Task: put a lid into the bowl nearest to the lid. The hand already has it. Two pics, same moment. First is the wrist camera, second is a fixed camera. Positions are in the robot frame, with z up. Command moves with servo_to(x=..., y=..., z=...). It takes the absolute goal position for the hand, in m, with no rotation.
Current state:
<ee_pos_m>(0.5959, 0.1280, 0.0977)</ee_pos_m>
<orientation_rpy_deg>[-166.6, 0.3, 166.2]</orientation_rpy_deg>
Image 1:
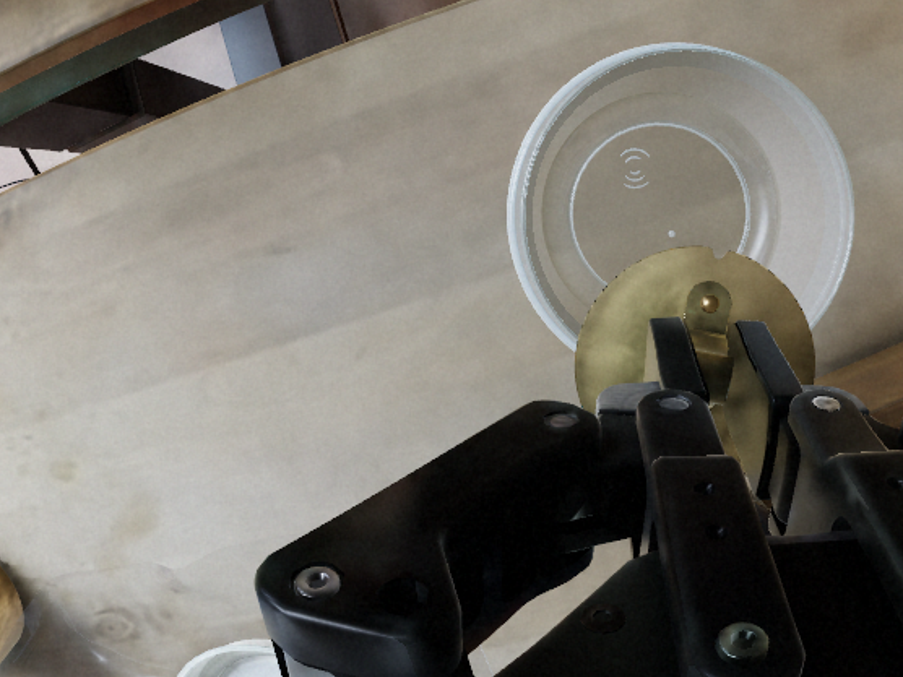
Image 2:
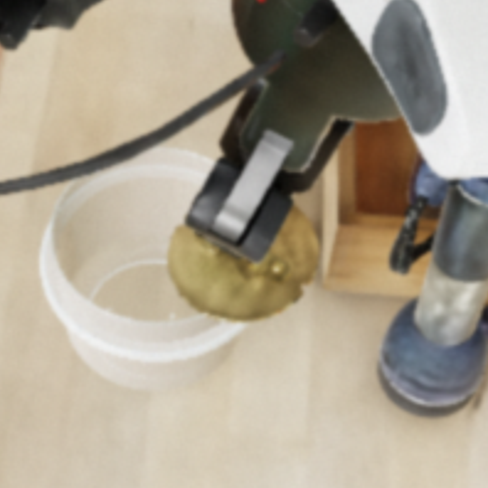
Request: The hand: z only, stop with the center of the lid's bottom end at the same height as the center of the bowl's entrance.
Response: servo_to(x=0.5959, y=0.1280, z=0.0919)
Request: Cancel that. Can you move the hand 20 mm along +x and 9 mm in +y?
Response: servo_to(x=0.6159, y=0.1370, z=0.0977)
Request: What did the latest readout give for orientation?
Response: [-166.6, 0.3, 166.2]
